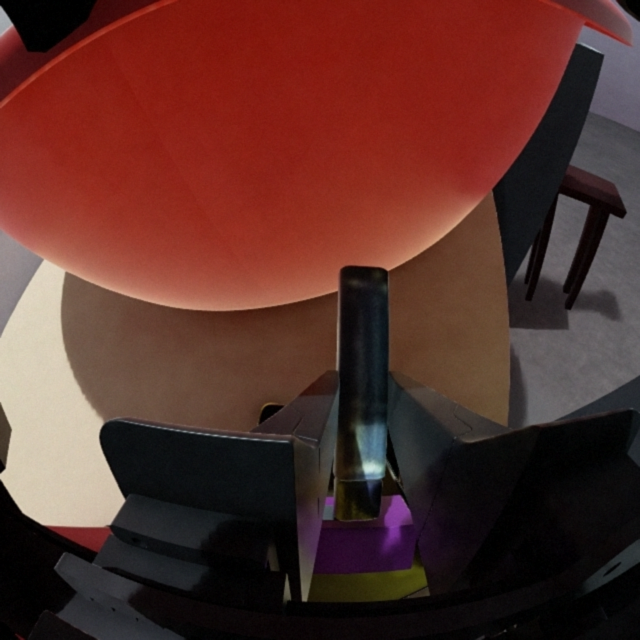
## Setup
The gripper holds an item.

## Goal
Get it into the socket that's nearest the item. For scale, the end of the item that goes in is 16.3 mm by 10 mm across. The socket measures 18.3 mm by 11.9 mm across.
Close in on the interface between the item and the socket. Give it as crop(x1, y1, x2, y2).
crop(270, 330, 540, 600)
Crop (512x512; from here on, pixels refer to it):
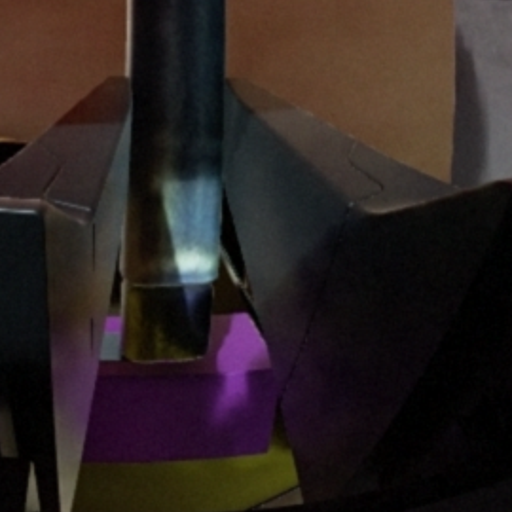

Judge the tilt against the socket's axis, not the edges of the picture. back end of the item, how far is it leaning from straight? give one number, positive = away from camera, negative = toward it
+3°

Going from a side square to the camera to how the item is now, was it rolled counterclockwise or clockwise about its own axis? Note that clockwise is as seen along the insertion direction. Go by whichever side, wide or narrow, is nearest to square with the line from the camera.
Counterclockwise

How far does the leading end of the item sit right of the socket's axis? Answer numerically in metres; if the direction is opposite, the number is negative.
0.0070

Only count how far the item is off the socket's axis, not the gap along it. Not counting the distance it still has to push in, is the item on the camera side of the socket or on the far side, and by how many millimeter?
On the camera side, 9.9 mm.

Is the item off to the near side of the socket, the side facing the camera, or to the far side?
near

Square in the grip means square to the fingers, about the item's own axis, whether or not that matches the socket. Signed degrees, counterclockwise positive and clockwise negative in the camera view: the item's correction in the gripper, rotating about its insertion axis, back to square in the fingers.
-5°

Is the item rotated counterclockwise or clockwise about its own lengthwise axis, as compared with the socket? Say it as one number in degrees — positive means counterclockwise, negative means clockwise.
4
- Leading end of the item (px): [163, 353]
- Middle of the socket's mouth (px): [128, 346]
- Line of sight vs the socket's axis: 62°
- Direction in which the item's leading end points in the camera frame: [-0.03, 0.99, -0.16]
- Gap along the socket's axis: 0.0041 m
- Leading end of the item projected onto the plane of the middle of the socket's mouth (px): [162, 370]
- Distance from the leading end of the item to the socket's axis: 0.0122 m
